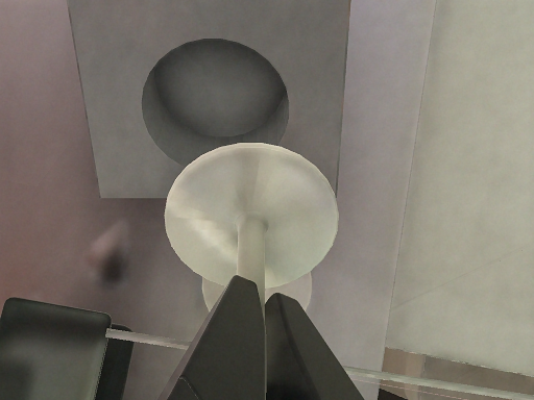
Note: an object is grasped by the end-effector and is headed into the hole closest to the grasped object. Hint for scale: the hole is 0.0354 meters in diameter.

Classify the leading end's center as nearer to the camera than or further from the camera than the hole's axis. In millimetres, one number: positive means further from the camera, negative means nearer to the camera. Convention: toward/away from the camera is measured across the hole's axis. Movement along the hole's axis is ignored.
7.3
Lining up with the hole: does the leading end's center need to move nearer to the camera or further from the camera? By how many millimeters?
nearer, 7.3 mm
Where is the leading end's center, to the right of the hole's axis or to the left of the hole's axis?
right
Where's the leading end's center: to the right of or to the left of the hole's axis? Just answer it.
right
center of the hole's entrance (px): (215,110)
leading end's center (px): (251,217)
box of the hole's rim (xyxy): [141, 38, 288, 173]
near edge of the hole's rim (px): (220,38)
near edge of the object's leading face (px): (260,141)
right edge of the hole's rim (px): (289,117)
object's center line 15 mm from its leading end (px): (250,263)
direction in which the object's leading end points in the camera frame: [-0.01, -0.54, 0.84]
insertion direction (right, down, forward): [0.00, -0.54, 0.84]
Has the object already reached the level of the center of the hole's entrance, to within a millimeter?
no
